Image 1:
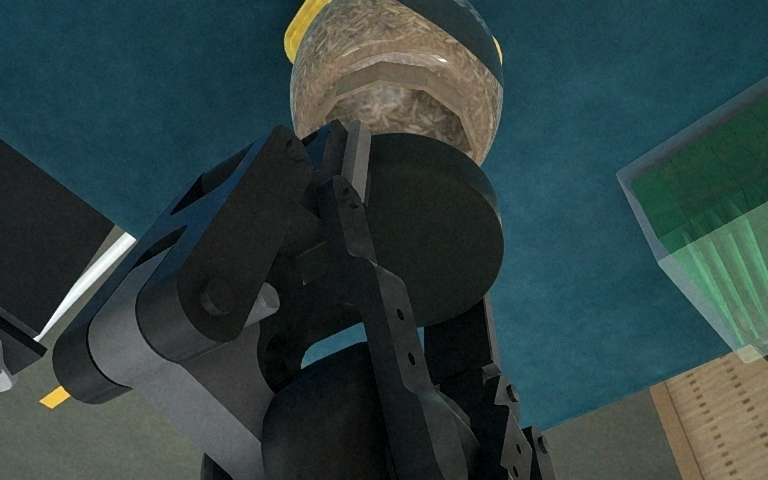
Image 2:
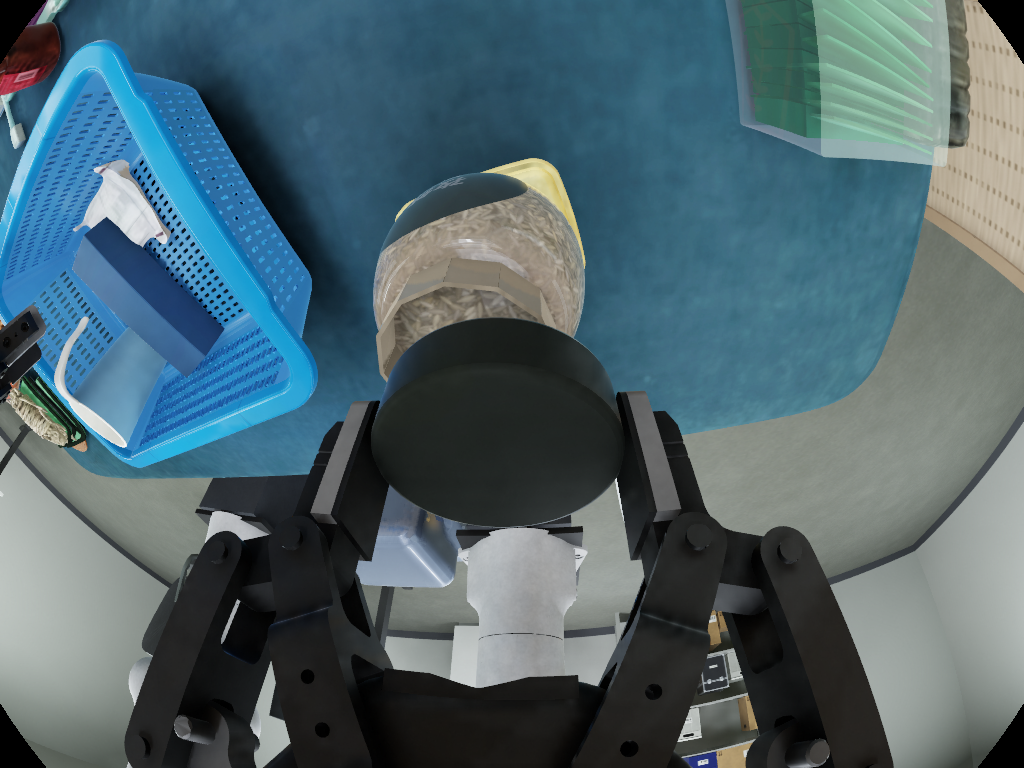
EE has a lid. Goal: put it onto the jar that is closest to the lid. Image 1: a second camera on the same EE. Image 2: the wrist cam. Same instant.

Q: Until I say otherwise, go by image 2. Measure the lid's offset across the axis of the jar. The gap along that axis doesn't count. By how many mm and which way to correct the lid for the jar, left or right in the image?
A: 11 mm left

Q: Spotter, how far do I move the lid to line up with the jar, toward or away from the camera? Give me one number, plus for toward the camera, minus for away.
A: +1 mm

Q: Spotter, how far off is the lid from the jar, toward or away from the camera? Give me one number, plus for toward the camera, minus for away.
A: -1 mm

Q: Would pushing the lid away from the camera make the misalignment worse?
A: Yes
